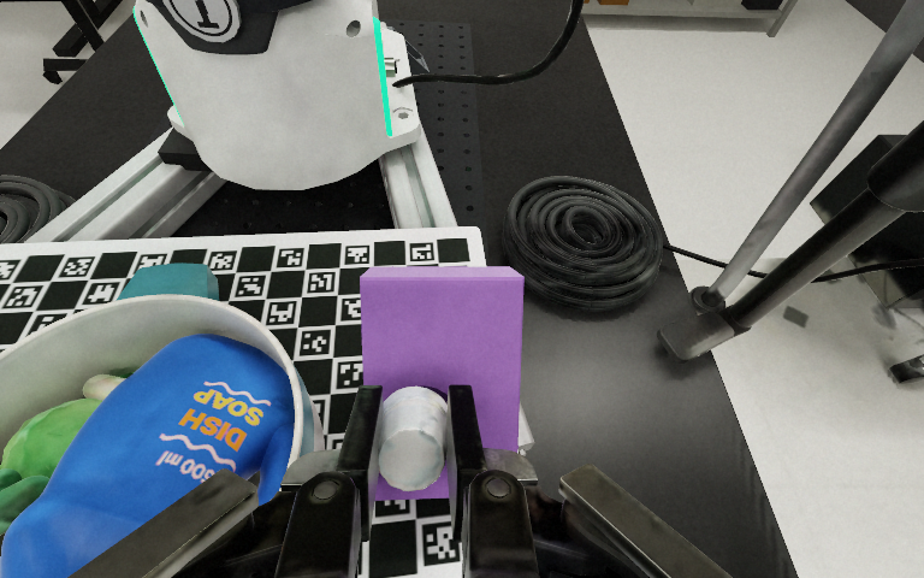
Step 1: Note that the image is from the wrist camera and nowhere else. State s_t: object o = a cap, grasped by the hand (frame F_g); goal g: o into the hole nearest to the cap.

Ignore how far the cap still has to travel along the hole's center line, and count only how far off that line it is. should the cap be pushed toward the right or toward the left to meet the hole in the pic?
toward the right
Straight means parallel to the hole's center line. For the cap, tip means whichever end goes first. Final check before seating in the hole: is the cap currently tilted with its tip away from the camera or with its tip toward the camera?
It is tilted with its tip 3° away from the camera.
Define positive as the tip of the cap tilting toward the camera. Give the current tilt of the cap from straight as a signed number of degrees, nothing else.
-3
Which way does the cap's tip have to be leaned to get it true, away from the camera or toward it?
Toward
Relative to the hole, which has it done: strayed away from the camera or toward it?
toward
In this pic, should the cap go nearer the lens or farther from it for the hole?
Farther
